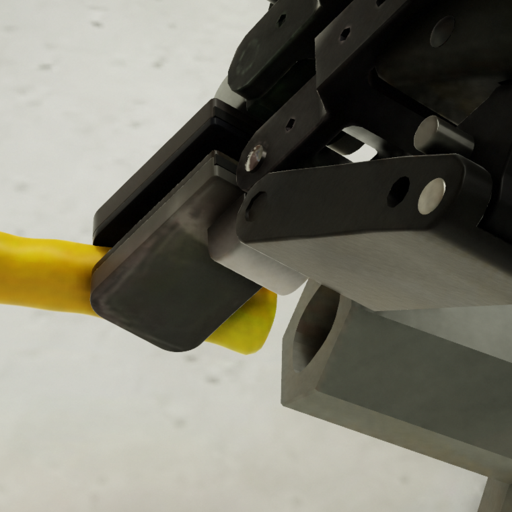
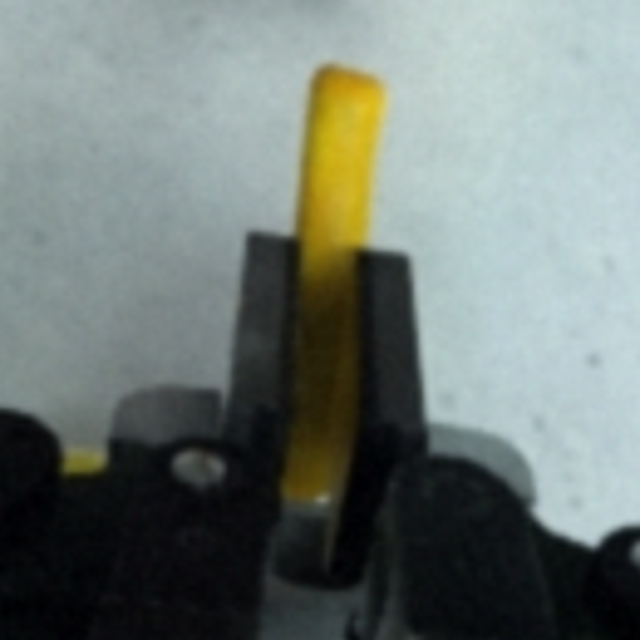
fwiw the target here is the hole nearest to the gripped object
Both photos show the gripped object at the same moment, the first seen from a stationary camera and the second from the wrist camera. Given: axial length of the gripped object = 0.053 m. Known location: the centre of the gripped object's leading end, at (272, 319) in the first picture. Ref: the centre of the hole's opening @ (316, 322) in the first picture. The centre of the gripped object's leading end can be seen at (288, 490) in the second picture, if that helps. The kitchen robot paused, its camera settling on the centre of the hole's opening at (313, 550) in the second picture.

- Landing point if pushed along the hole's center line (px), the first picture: (320, 337)
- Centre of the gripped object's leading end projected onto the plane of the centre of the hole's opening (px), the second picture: (275, 551)
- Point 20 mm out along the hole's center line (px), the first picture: (210, 285)
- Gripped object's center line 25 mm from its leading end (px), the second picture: (318, 299)
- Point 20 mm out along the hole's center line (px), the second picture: (343, 415)

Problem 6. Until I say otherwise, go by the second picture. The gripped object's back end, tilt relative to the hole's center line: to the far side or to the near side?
Far side

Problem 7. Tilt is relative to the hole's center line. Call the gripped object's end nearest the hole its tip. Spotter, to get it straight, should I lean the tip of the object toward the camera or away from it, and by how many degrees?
Away from the camera, 9.4°
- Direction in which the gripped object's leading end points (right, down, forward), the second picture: [-0.15, 0.97, 0.21]
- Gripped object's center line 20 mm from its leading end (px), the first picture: (158, 297)

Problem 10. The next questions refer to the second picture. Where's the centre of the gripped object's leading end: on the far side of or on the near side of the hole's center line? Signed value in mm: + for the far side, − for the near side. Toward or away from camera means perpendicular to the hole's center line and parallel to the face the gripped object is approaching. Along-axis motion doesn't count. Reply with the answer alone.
-2.4

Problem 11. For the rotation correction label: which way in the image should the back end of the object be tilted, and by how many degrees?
Right, 3.0°

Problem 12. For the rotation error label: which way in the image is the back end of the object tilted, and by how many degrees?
Left, 3.0°

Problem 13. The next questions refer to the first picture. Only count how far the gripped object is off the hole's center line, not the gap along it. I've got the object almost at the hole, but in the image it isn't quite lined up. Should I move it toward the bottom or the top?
top

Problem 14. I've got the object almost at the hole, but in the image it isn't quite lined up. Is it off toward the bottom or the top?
bottom
